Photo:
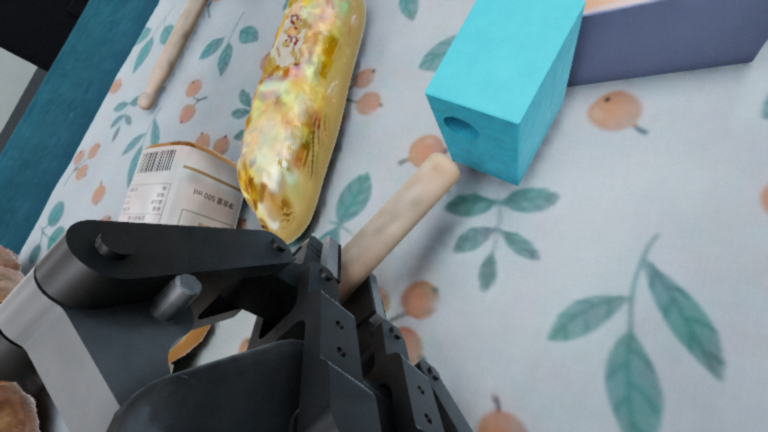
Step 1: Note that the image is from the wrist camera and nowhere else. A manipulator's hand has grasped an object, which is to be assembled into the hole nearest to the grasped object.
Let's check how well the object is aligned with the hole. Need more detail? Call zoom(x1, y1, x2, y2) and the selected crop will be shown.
zoom(320, 60, 550, 290)
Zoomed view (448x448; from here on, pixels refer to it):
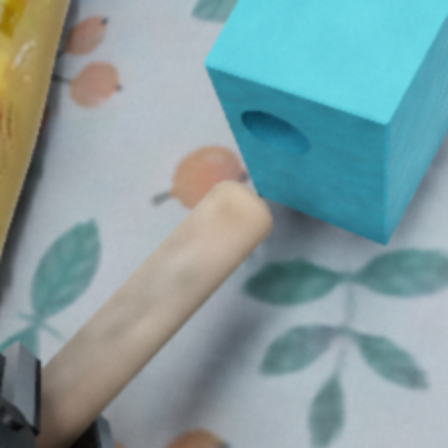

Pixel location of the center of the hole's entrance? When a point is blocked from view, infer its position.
(275, 133)

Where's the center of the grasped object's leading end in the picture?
(255, 196)

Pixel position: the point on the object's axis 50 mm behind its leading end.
(97, 363)

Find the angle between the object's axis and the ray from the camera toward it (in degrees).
74 deg

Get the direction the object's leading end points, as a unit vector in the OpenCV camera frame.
[0.69, -0.73, 0.05]

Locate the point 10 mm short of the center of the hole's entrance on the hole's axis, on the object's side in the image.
(254, 171)

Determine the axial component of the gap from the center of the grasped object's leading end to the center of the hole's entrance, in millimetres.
16 mm

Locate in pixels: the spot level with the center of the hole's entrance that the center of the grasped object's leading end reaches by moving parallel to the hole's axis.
(290, 132)

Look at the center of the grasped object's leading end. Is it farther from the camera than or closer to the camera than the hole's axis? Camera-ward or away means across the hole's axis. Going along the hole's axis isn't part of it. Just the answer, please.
closer

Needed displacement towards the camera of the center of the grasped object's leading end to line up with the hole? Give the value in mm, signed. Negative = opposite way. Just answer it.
-4
